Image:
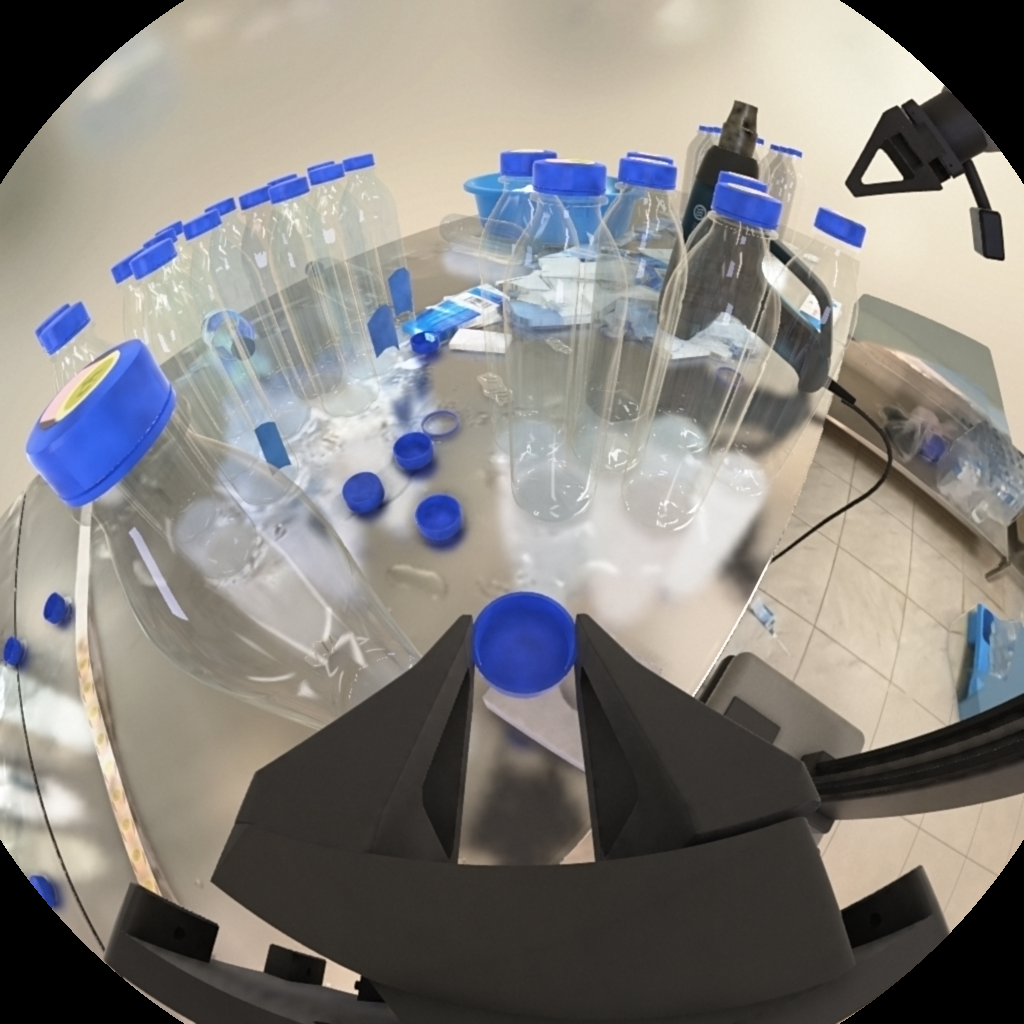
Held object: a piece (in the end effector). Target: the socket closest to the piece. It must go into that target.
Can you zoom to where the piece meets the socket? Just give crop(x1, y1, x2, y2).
crop(380, 500, 700, 820)
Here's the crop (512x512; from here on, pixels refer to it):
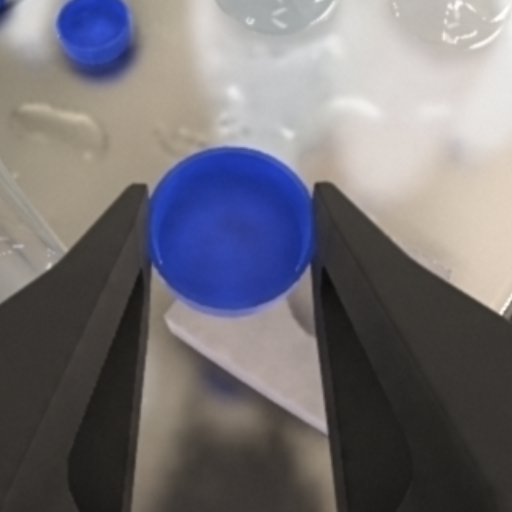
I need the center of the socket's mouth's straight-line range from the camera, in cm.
20.0 cm
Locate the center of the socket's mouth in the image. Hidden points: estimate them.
[341, 291]
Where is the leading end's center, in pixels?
[230, 242]
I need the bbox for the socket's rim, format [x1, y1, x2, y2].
[286, 239, 395, 344]
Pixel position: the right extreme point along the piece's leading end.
[308, 240]
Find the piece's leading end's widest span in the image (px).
158
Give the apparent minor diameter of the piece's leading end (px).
148
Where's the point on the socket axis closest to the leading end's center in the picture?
[396, 204]
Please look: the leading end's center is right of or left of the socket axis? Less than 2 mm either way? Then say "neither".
Left
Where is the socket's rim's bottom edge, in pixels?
[345, 344]
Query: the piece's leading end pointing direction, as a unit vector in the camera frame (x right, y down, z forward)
[0.01, 0.57, 0.82]
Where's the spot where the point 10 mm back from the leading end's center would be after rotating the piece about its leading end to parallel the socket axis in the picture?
[230, 225]
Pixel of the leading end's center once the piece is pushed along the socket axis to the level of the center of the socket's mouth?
[230, 315]
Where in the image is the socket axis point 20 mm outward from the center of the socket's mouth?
[353, 273]
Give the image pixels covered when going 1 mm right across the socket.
3.4
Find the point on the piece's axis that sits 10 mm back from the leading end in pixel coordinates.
[231, 226]
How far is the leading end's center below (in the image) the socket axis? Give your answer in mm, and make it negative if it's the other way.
6.2
